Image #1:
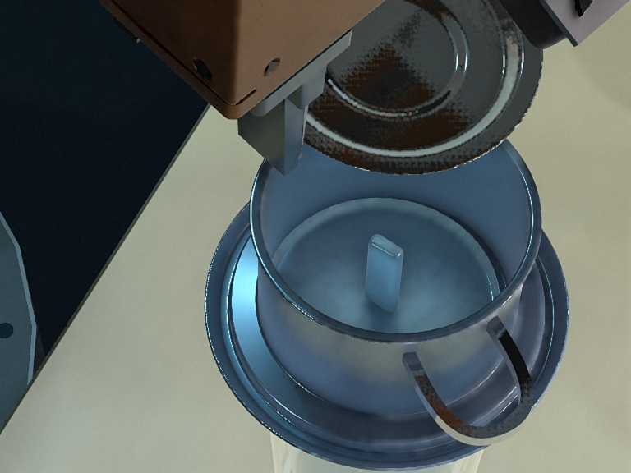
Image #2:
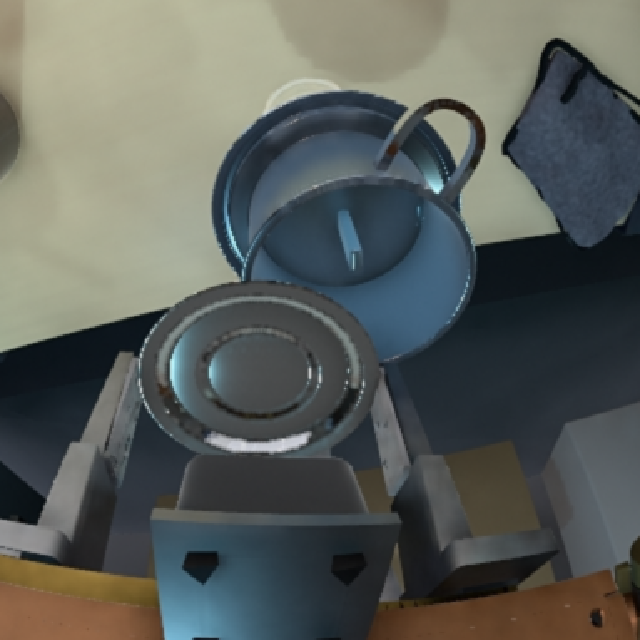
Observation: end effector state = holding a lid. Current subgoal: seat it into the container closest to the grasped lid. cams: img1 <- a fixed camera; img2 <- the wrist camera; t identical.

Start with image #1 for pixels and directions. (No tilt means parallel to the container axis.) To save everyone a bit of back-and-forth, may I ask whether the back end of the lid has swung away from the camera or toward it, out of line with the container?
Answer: Toward
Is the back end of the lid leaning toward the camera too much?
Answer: Yes
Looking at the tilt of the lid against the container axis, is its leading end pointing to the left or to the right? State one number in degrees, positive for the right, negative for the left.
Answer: -6
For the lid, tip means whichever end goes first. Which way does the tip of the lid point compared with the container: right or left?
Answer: Left
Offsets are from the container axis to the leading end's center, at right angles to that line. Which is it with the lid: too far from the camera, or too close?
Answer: Too far from the camera, 41 mm.
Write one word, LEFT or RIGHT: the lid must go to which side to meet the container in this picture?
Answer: RIGHT
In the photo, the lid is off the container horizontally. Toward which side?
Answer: The left side
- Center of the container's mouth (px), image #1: (395, 212)
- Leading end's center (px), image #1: (390, 54)
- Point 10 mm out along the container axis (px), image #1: (397, 190)
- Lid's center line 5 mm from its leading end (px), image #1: (393, 44)
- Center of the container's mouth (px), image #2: (362, 288)
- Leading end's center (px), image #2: (258, 373)
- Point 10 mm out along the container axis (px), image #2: (369, 311)
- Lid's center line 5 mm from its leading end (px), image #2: (258, 384)
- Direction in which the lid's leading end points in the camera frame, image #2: [0.01, -0.61, 0.79]
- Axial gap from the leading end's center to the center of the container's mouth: 7 mm
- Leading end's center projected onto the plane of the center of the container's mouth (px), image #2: (258, 357)
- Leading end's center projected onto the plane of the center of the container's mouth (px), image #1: (388, 71)
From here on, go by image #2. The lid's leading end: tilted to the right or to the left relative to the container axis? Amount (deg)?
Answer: Left, 1°
